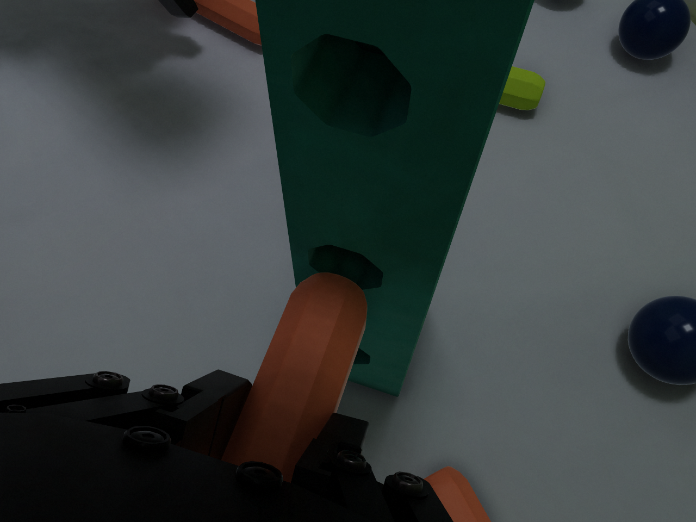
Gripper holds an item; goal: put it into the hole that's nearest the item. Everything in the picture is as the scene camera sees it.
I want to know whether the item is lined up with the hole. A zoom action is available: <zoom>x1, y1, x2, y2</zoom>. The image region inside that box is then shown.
<zoom>180, 172, 530, 522</zoom>
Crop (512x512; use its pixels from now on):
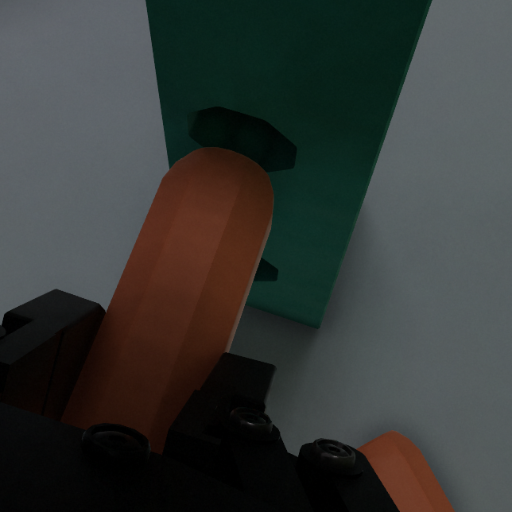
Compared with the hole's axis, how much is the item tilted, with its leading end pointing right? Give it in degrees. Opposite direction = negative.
0
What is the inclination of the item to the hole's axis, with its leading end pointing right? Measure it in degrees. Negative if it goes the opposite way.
0
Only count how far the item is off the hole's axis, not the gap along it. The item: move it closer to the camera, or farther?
Farther
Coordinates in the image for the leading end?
(231, 167)
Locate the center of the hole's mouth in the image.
(241, 141)
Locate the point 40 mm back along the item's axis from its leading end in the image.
(142, 400)
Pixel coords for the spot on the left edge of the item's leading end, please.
(187, 151)
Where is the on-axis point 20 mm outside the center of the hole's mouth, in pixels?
(201, 243)
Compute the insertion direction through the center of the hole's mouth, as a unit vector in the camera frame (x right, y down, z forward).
[0.32, -0.83, 0.46]
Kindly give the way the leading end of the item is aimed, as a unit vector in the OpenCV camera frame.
[0.32, -0.83, 0.45]
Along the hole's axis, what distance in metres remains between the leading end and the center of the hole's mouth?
0.0066 m
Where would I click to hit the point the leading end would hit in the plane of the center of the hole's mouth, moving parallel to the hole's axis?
(243, 134)
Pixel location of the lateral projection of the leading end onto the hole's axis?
(228, 173)
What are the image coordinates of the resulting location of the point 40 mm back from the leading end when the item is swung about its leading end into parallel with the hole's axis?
(141, 400)
